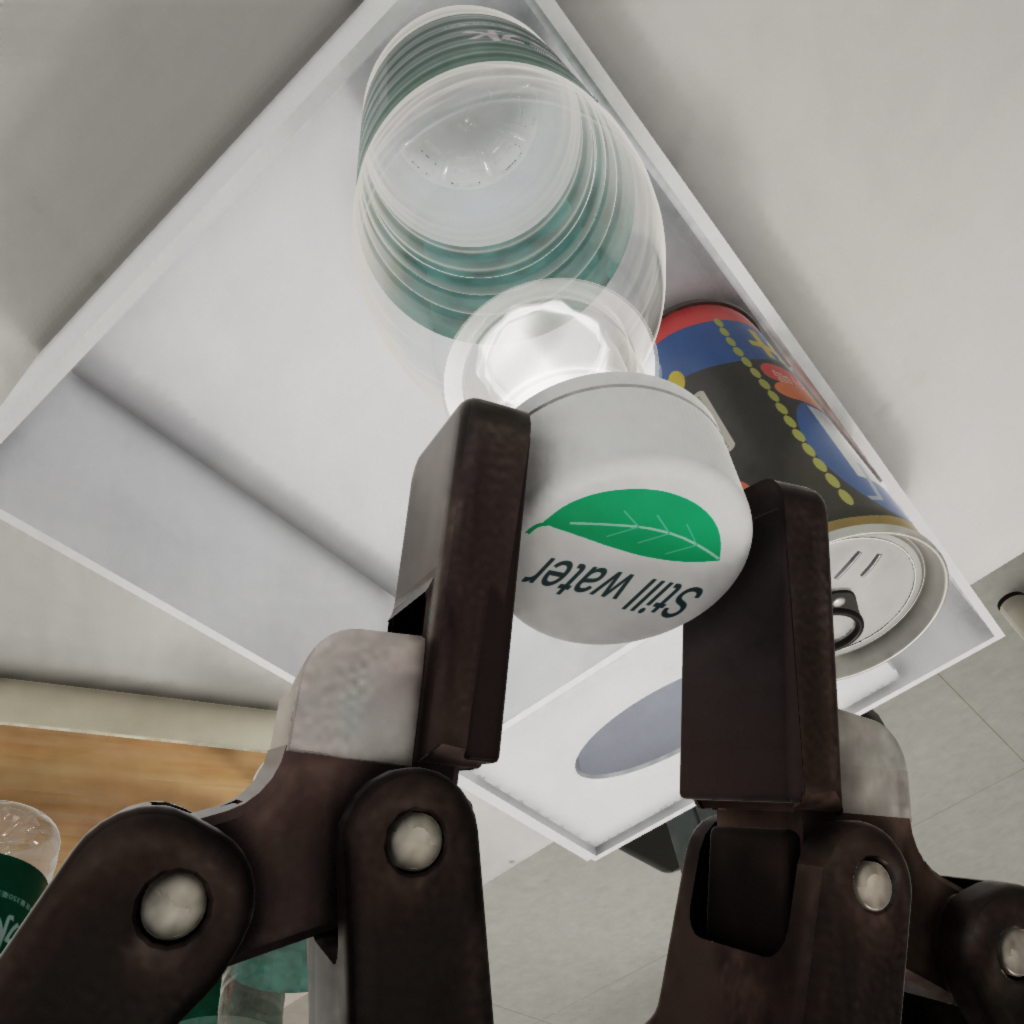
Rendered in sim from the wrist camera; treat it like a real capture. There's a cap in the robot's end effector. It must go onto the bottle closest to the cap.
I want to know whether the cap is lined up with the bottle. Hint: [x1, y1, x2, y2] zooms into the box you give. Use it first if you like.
[370, 300, 810, 740]
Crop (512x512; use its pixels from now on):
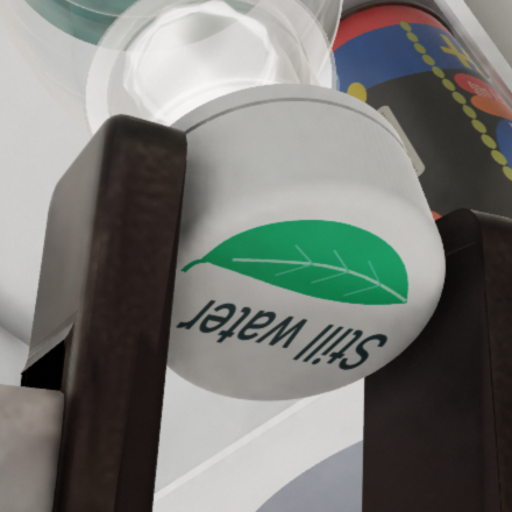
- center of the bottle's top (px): (234, 172)
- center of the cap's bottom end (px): (267, 205)
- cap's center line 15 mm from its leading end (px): (293, 298)
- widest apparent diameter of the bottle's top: 228 px
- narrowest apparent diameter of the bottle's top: 186 px
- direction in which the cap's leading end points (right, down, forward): [-0.10, -0.66, 0.74]
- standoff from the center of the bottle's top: 2.6 mm
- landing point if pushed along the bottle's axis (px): (262, 192)
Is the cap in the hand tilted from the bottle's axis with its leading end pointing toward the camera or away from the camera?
toward
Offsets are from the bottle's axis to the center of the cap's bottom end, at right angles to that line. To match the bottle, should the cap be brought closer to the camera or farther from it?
Closer
